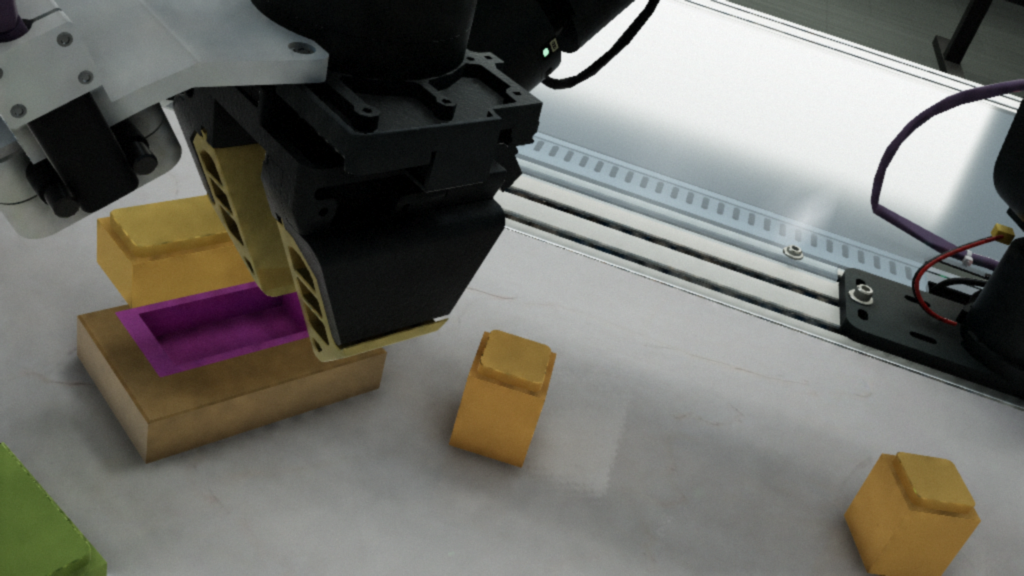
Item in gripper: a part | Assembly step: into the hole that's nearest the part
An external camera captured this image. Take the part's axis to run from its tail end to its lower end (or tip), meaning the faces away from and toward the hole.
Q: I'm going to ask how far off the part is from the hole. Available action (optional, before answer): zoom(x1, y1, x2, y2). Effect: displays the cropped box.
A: zoom(0, 0, 520, 520)
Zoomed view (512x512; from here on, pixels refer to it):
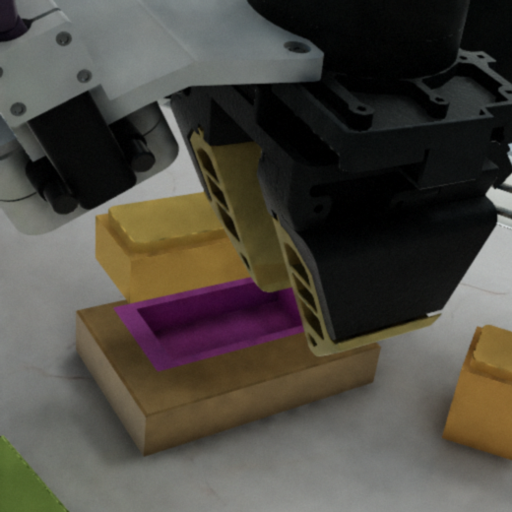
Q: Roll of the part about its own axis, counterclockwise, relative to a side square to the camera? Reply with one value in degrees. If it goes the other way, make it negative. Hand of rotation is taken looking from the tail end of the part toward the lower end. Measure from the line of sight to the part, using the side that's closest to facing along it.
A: 27
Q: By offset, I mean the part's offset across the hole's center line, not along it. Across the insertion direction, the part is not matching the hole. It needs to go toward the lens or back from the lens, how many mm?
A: Back from the lens, 10 mm.
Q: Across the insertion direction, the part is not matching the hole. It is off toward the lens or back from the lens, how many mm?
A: Toward the lens, 10 mm.
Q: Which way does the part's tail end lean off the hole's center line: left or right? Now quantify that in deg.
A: 0 degrees
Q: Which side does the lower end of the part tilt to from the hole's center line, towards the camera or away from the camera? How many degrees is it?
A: towards, 1 degree
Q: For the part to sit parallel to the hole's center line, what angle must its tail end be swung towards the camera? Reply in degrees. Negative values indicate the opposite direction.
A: 1
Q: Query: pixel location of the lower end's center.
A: [193, 263]
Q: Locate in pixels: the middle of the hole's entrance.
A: [230, 314]
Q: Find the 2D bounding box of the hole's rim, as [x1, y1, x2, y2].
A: [136, 275, 320, 360]
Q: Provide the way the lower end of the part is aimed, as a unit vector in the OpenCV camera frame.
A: [-0.23, 0.81, 0.53]
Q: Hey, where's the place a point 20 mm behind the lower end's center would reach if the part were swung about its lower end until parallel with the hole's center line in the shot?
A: [196, 221]
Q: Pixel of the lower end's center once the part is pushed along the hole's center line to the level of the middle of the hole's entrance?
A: [188, 327]
